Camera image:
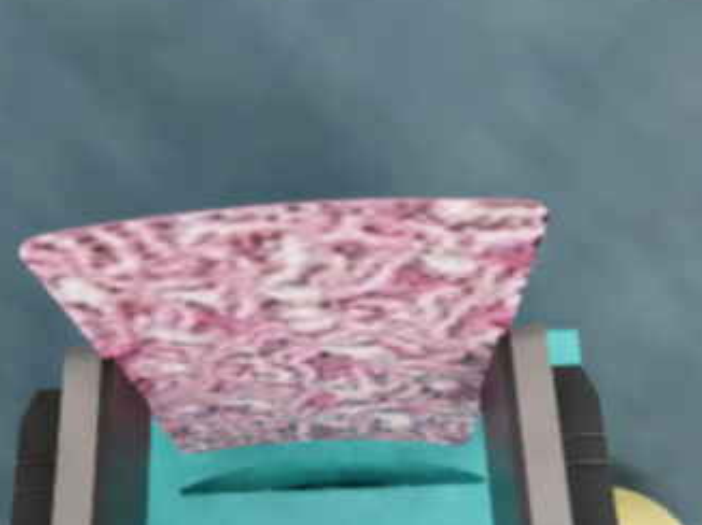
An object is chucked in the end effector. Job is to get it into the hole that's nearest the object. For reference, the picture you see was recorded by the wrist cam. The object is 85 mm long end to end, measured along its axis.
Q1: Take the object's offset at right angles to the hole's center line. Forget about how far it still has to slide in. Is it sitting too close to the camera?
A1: No
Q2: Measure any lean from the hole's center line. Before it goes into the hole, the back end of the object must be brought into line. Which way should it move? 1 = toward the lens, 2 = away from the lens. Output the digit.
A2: 2
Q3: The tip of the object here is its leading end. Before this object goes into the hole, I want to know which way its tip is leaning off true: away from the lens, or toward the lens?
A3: Away from the lens
